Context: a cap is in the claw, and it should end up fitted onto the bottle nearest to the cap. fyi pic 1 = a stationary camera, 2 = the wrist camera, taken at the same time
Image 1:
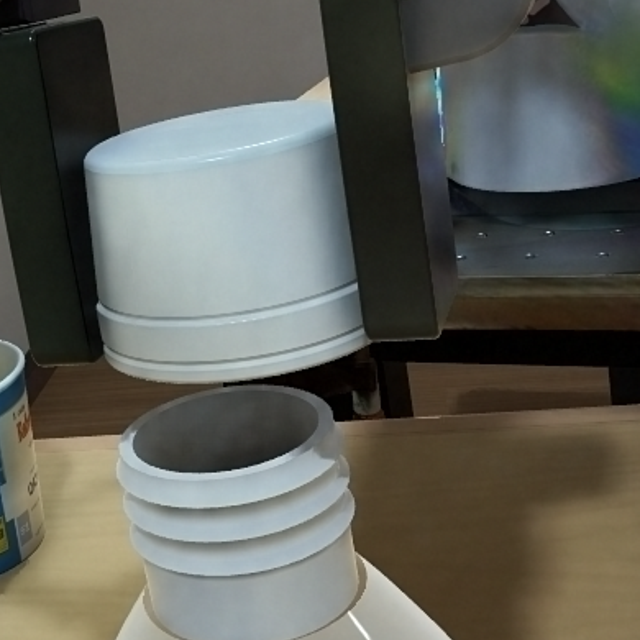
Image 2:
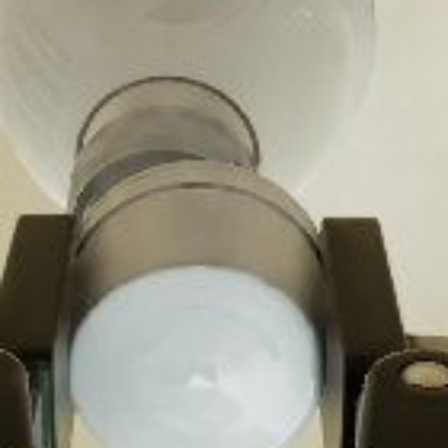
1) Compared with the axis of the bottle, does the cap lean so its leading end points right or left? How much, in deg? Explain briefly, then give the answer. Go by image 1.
Leading end at [247, 331]
20 mm back along its center line: [219, 158]
If it were straight, that would be at [217, 160]
The difference has a component of 2.8 px right
At about 9.34 px/mm, that's 2.8 / 9.34 = 0.3 mm
Its tail end leans asin(0.3 / 20) = 1° that way, so its leading end points left
=> Left, 1 degree
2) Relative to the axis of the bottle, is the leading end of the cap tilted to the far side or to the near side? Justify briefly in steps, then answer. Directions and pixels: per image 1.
If it were straight, the cap would be seen about 69° from end-on
It's seen about 72° from end-on
Its tail end leans 72 - 69 = 3° to the far side, so its leading end points to the near side
=> Near side
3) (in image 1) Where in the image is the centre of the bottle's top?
[224, 429]
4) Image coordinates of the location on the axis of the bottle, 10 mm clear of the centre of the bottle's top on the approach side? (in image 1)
[209, 350]
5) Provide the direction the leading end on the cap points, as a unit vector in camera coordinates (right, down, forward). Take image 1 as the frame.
[0.20, 0.95, 0.26]
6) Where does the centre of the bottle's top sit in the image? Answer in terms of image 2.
[163, 234]
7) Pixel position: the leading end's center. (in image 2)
[198, 277]
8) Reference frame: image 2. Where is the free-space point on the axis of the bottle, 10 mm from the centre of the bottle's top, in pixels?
[161, 273]
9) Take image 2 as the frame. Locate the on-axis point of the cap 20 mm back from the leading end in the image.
[196, 363]
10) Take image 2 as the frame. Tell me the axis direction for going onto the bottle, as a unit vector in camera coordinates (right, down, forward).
[0.01, -0.55, 0.84]
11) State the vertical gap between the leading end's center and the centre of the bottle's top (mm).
11.9 mm
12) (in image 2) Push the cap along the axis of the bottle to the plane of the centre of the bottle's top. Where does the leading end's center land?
[199, 230]
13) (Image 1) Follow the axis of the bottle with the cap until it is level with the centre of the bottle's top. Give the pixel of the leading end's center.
[264, 425]
